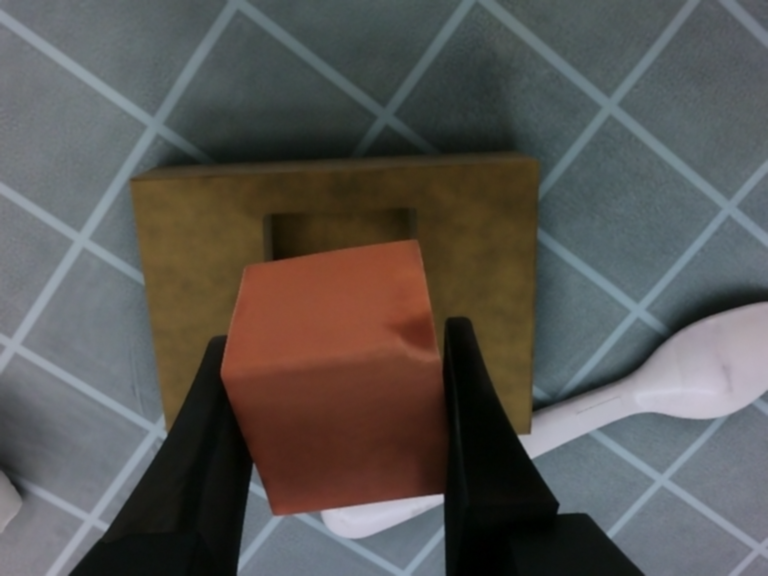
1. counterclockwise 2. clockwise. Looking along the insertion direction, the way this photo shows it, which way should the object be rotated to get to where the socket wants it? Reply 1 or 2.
2
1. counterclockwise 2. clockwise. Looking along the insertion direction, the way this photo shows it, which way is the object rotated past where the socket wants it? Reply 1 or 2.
1
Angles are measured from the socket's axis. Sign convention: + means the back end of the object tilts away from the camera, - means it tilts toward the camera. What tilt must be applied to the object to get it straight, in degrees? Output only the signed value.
-15
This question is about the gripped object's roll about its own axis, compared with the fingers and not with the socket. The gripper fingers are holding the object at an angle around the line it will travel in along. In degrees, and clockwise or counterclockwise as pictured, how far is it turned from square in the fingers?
7 degrees, counterclockwise
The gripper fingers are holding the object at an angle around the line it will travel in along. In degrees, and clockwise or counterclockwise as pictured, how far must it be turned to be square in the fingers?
7 degrees, clockwise
